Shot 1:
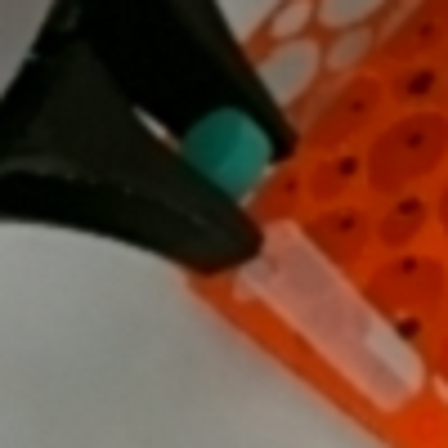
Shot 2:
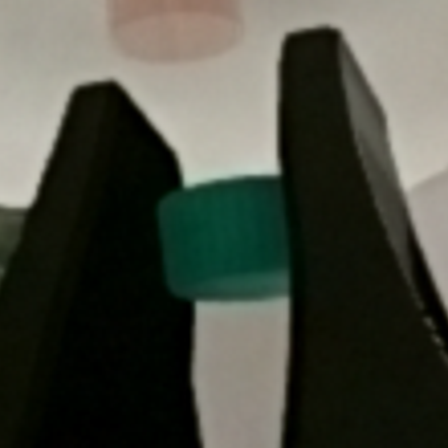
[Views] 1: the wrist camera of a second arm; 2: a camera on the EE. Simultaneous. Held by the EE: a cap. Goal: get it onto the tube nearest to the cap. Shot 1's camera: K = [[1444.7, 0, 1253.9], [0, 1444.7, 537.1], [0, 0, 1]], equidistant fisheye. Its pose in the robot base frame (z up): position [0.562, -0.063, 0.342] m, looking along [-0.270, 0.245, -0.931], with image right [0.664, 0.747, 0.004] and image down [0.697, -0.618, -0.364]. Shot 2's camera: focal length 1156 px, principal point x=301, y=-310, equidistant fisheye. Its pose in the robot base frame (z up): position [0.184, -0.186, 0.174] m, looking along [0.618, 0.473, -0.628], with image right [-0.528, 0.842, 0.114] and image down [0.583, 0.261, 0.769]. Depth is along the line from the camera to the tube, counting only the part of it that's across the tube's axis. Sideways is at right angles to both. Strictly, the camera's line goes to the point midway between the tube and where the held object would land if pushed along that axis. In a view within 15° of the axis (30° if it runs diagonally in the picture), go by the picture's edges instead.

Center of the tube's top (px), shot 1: x=268, y=251
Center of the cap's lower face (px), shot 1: x=233, y=173
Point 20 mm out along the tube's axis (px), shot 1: x=221, y=203
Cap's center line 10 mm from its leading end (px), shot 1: x=208, y=146
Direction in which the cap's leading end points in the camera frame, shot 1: [0.02, 0.37, 0.93]
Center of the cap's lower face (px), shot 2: x=248, y=200
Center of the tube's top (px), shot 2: x=176, y=40
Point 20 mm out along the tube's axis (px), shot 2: x=188, y=194
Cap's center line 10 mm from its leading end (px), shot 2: x=256, y=282
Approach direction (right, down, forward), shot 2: [-0.11, -0.77, 0.63]
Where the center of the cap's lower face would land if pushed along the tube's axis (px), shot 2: x=231, y=34
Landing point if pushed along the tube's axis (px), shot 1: x=282, y=225
